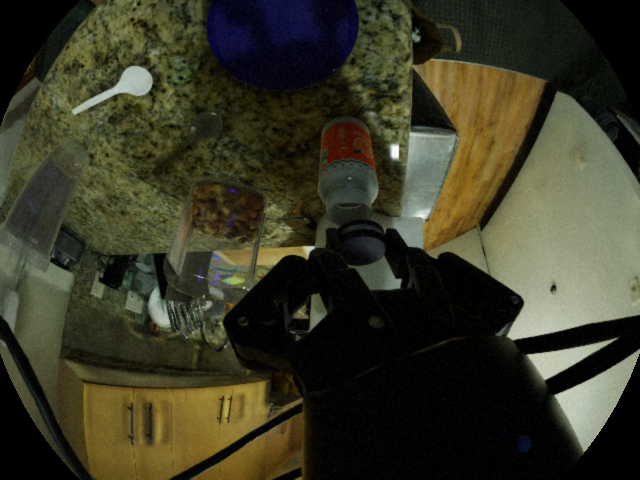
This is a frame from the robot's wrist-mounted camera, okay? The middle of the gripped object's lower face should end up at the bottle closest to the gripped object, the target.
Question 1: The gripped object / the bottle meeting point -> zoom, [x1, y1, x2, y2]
[280, 170, 400, 290]
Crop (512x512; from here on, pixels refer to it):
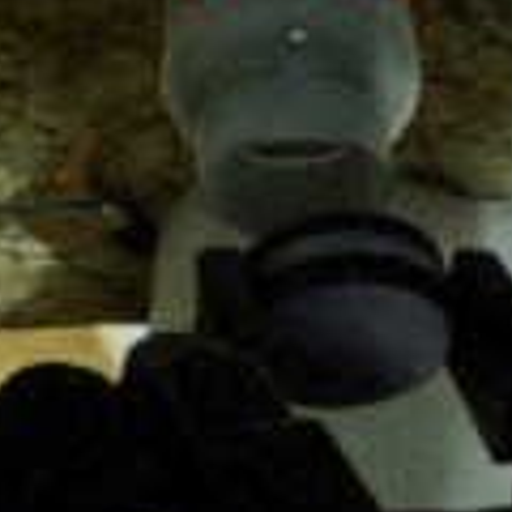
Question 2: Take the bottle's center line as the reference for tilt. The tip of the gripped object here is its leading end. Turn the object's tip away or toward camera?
toward
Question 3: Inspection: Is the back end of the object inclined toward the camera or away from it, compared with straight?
The back end is inclined 10.9° toward the camera.
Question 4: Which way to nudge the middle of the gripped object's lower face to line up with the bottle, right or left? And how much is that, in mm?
left, 7.2 mm
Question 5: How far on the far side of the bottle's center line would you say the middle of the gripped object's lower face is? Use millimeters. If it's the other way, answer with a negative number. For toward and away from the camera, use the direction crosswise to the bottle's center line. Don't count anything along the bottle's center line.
+9.6
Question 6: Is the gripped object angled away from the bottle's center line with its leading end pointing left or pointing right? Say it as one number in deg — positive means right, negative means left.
-3.7
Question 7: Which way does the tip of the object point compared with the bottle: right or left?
Left
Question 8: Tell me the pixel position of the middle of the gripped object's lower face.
(337, 285)
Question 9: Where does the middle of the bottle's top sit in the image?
(294, 191)
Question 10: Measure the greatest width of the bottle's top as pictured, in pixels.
199 px
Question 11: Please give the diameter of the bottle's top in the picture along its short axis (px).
112 px
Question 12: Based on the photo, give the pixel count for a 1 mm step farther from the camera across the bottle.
3.1
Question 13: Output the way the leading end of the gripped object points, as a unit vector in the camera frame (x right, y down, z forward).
[0.01, -0.77, 0.64]
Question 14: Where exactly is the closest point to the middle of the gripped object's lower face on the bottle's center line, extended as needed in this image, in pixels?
(296, 259)
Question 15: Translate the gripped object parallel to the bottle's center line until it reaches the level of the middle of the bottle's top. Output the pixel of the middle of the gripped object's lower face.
(334, 219)
